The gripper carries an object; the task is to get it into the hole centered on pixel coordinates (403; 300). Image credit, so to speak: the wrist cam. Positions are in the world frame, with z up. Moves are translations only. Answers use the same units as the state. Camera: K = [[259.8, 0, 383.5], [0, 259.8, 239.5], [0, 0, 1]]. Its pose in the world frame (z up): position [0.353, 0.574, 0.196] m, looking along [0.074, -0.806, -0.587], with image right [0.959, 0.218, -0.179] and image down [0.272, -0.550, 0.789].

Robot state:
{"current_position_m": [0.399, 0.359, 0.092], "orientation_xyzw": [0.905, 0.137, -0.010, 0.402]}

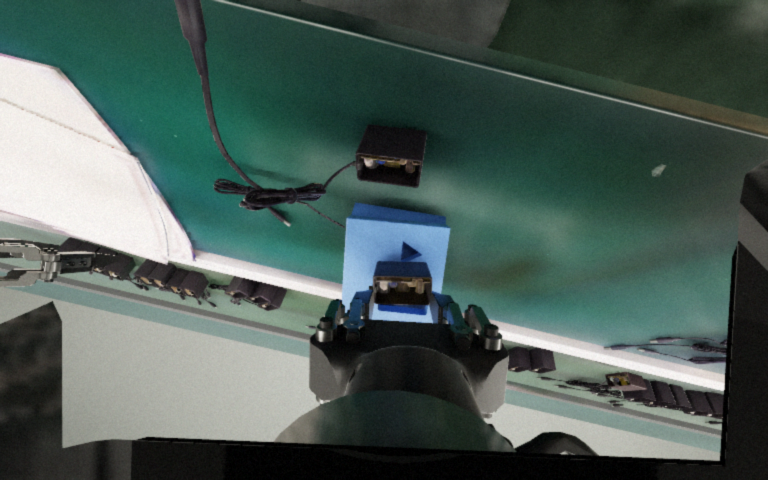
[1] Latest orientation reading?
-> [0.905, 0.137, -0.010, 0.402]
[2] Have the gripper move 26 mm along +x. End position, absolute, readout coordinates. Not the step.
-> [0.425, 0.359, 0.092]
